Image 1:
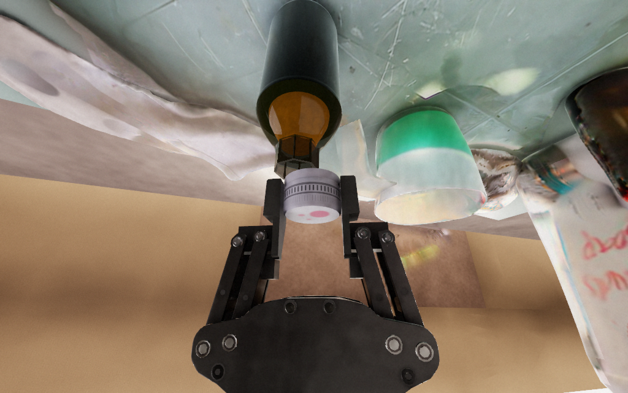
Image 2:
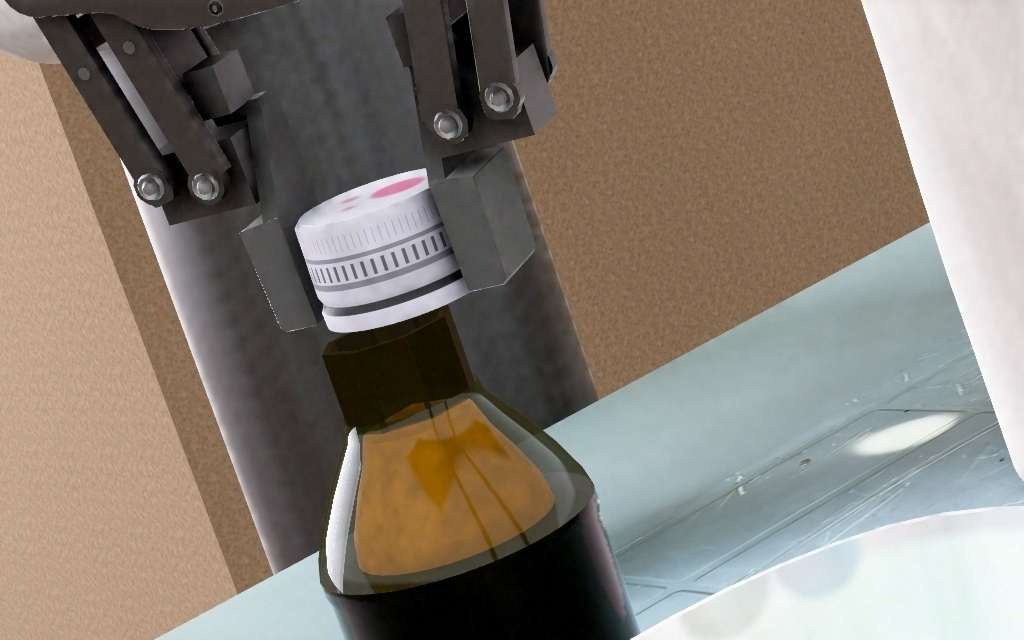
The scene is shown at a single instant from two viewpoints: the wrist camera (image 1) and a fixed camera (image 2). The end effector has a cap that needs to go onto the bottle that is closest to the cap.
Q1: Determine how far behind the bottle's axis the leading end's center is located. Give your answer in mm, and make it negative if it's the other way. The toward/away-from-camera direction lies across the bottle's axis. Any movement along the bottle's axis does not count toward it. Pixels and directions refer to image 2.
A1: -6.6
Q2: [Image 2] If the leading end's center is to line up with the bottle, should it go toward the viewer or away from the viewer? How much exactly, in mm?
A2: Away, 6.6 mm
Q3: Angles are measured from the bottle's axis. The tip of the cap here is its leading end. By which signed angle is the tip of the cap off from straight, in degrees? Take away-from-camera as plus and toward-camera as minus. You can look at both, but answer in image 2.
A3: +2°
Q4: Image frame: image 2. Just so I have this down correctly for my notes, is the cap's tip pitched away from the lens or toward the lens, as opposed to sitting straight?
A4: Away
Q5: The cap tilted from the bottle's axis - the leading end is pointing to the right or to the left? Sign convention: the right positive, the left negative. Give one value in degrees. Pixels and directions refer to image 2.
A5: 0
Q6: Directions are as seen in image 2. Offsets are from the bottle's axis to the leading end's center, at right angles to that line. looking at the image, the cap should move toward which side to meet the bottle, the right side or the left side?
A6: the left side
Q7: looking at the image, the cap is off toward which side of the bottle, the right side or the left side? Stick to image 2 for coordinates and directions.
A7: the right side
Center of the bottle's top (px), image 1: (296, 171)
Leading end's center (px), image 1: (312, 182)
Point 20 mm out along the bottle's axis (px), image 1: (294, 206)
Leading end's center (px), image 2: (409, 298)
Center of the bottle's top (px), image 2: (385, 330)
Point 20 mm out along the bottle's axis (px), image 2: (346, 220)
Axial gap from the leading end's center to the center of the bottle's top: 5.0 mm
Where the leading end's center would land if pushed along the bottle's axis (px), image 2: (419, 326)
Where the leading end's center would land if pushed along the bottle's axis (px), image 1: (312, 174)
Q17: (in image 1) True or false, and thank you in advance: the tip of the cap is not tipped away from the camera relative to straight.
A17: True
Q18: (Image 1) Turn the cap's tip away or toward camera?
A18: away
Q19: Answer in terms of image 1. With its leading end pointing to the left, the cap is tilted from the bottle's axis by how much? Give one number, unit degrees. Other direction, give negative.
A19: +1
